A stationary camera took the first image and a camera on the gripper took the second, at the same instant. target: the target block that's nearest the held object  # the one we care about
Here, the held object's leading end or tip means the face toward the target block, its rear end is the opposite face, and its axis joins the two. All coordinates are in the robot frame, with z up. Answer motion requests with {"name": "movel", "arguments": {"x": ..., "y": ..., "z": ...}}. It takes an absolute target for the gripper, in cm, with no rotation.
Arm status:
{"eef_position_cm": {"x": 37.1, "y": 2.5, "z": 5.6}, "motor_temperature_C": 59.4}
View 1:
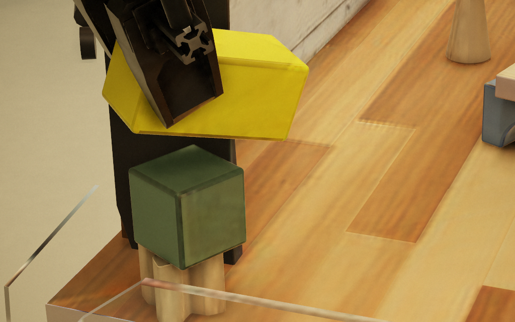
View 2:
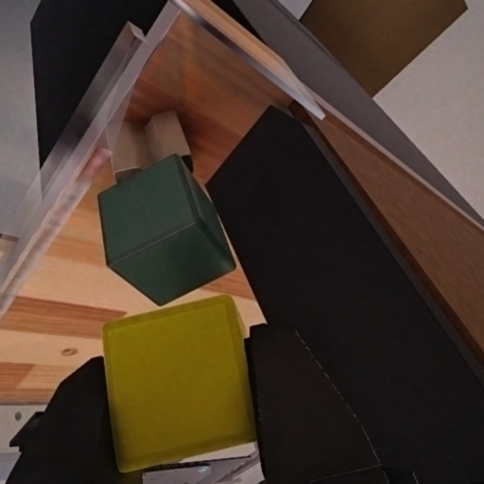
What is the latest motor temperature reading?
59.4 C
